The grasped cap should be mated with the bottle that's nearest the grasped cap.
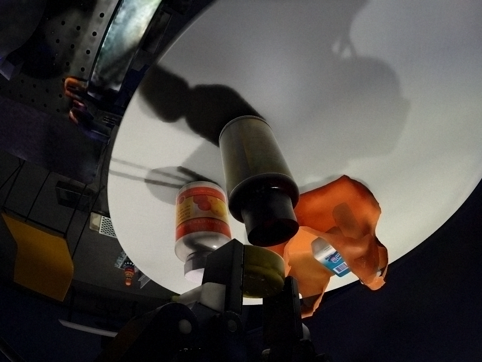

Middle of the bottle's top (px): (273, 233)
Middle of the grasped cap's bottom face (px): (249, 263)
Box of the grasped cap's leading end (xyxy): [215, 244, 285, 277]
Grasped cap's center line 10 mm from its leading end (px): (247, 278)
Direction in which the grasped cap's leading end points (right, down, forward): [0.15, -0.67, 0.73]
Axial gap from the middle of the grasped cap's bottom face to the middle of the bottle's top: 16.9 mm
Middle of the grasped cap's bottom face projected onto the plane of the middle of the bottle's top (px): (244, 238)
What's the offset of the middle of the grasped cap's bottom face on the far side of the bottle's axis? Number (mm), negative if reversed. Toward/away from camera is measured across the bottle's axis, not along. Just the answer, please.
-3.5
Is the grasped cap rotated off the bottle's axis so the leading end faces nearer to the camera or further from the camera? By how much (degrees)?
Further, 6°
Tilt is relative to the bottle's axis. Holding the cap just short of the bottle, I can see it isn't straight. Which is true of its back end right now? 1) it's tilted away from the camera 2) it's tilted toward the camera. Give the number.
2
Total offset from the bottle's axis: 18.1 mm
